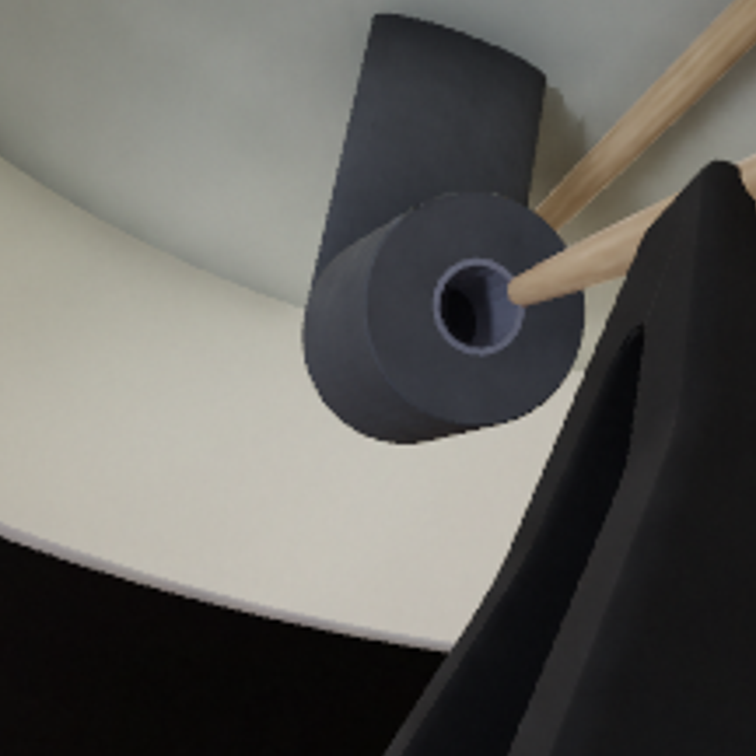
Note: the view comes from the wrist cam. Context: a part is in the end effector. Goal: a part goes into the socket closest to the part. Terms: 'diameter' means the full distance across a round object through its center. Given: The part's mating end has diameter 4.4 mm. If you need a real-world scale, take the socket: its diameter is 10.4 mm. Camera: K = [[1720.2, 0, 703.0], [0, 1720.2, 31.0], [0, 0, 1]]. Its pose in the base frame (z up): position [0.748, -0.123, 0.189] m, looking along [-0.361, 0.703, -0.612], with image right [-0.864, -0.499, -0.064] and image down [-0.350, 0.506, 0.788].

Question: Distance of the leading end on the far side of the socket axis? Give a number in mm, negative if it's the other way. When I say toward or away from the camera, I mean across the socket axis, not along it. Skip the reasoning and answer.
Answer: +0.3

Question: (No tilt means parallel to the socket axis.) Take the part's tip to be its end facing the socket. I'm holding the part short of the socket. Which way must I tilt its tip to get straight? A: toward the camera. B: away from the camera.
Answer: A

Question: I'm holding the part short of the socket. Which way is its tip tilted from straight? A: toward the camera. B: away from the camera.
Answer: B

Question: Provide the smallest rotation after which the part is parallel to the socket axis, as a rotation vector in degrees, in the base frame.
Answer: [3, -1, -3]

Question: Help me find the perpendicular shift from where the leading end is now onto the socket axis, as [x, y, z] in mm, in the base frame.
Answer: [0.4, 0.0, 0.0]

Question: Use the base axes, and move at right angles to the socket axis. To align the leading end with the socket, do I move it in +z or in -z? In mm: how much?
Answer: 0.0 mm

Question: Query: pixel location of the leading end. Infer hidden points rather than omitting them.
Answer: (518, 292)

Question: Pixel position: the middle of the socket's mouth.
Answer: (479, 306)

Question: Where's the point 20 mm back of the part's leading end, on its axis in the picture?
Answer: (574, 269)

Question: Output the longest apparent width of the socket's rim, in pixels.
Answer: 84 px

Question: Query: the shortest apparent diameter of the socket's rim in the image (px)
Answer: 78 px

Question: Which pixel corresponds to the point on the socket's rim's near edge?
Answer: (442, 321)

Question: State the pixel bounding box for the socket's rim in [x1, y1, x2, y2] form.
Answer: [439, 265, 517, 348]

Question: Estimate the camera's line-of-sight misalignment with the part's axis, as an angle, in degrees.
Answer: 19°

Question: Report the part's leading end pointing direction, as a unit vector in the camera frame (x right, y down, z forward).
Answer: [-0.40, 0.26, 0.88]

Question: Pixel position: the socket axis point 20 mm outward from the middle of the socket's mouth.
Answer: (540, 281)

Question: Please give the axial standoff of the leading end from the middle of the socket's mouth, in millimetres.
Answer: 12.5 mm

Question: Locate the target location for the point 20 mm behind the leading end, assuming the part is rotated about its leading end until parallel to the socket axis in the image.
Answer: (586, 264)

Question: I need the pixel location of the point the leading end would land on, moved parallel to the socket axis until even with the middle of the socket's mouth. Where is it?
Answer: (481, 307)
